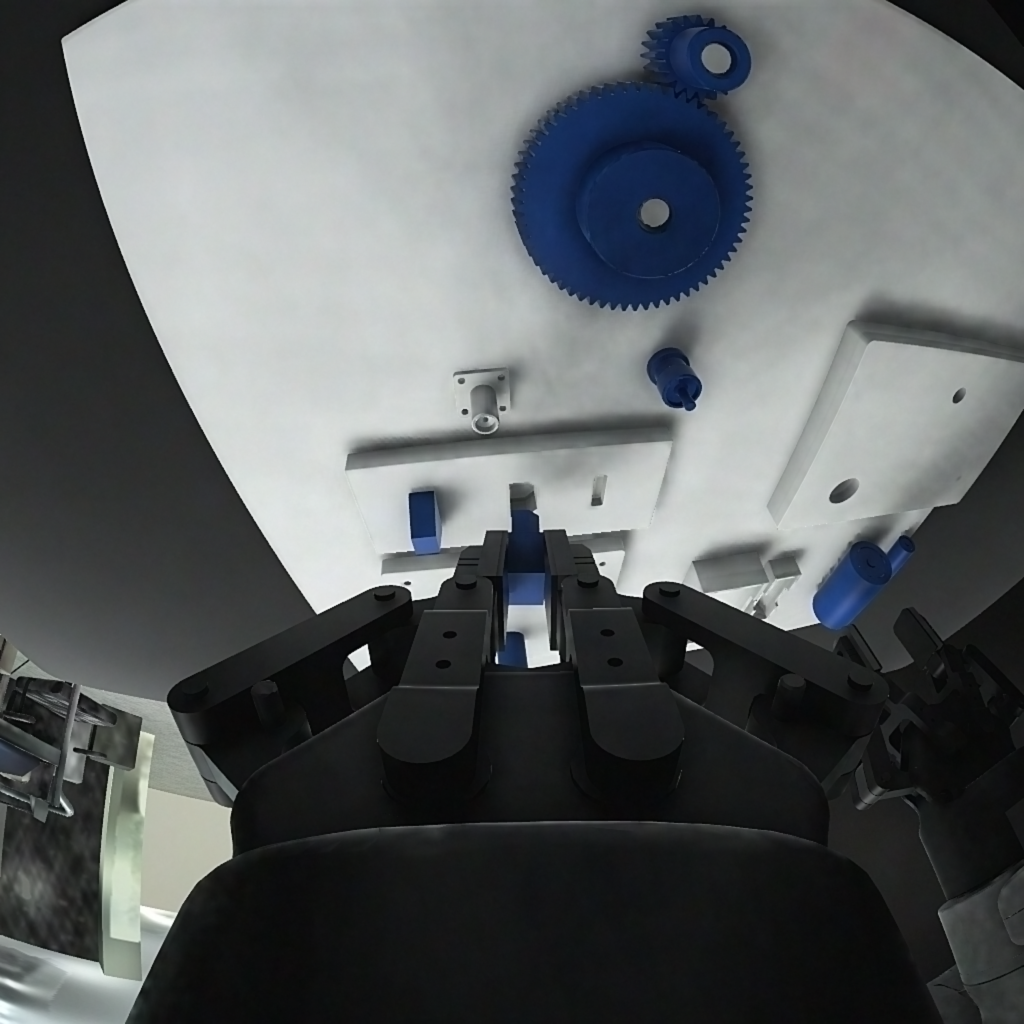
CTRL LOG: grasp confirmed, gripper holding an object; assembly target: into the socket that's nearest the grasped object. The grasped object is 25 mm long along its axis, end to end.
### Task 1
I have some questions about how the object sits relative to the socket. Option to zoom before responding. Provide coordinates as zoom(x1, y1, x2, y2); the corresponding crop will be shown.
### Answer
zoom(440, 440, 630, 630)
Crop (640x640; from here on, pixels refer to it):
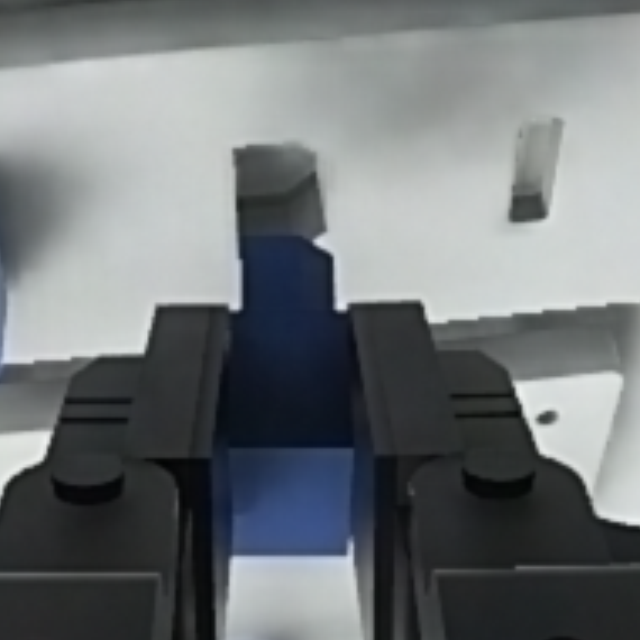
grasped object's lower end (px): (286, 288)
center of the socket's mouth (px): (282, 202)
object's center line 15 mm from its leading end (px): (288, 412)
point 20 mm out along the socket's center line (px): (304, 346)
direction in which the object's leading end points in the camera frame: [0.00, -0.79, 0.62]
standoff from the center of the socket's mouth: 1.62 cm
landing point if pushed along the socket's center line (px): (268, 172)
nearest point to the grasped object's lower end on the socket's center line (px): (300, 317)
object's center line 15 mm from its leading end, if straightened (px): (304, 409)
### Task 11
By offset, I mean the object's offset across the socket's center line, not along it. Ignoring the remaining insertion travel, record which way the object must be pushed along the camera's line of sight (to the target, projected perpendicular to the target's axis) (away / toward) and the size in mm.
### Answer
Away, 5.2 mm
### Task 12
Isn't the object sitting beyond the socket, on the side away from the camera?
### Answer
No
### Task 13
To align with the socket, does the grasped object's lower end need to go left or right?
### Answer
right
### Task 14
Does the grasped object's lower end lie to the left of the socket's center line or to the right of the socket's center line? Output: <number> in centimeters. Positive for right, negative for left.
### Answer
-0.10
